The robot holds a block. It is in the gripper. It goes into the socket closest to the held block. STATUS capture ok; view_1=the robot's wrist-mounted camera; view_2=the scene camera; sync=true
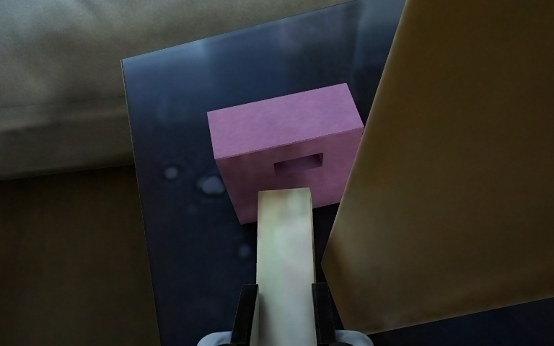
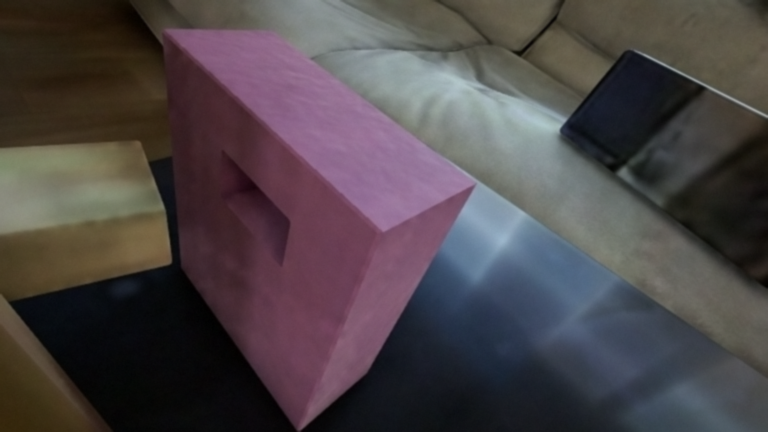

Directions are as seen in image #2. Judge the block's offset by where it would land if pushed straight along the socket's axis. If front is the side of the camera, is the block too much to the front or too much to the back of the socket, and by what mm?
Too much to the back, 7.5 mm.
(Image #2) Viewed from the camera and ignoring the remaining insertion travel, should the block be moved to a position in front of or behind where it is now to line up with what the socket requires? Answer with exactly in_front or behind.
in_front
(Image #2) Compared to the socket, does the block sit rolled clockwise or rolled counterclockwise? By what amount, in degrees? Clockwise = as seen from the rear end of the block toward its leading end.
Counterclockwise, 5°
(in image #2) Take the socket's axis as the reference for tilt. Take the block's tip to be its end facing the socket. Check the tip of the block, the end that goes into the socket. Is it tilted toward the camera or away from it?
Toward the camera
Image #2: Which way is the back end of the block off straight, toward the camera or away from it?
Away from the camera, by 9°.
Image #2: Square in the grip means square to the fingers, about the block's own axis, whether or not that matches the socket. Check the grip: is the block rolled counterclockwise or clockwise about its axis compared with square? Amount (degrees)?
Counterclockwise, 6°
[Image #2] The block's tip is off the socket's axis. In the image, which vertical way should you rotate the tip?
Up
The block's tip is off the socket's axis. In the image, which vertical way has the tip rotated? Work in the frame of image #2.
Down
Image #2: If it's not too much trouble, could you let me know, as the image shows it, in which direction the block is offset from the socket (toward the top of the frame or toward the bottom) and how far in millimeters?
Toward the top of the frame, 7.4 mm
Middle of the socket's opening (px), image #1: [298, 164]
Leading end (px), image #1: [285, 194]
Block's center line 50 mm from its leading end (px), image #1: [287, 298]
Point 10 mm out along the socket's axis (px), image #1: [303, 181]
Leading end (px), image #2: [155, 199]
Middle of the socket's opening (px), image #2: [251, 207]
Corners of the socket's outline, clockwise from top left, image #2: [221, 148], [290, 221], [282, 268], [220, 197]
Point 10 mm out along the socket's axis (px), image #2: [206, 223]
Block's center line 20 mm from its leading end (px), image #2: [21, 217]
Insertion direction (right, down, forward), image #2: [0.67, -0.32, 0.67]
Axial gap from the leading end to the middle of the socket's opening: 15.1 mm
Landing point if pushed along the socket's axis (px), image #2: [226, 180]
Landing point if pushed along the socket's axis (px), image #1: [278, 169]
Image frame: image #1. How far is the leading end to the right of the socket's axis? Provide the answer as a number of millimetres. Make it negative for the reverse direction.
-10.5
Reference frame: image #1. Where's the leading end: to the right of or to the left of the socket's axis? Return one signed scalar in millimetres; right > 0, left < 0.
-10.5
